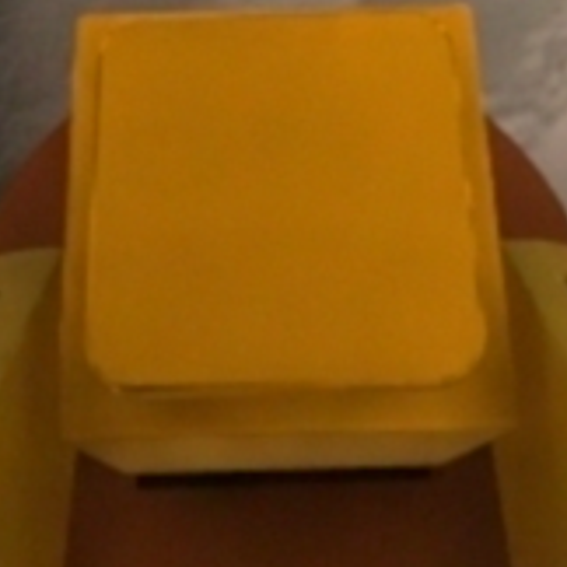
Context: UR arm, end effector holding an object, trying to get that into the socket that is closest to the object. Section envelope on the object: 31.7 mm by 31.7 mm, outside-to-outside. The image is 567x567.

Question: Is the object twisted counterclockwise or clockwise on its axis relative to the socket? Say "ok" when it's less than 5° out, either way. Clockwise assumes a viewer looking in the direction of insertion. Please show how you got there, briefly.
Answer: Across its lower end, its midline runs from [126, 305] to [431, 297]
Matched to the socket, that would run from [126, 306] to [431, 295]
So it's rolled about 0°
Answer: ok
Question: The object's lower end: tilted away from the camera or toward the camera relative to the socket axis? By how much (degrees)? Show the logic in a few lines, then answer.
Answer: If it were straight, the object would be seen about 18° from end-on
It's seen about 10° from end-on
Its tail end leans 18 - 10 = 8° toward the camera, so its lower end points away from the camera
Answer: 8° away
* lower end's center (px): [279, 301]
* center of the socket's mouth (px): [277, 319]
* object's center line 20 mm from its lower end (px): [279, 258]
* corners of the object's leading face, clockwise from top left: [130, 157], [418, 149], [446, 463], [121, 472]
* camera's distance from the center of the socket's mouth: 12.9 cm
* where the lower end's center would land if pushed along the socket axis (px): [279, 317]
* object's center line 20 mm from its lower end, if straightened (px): [277, 229]
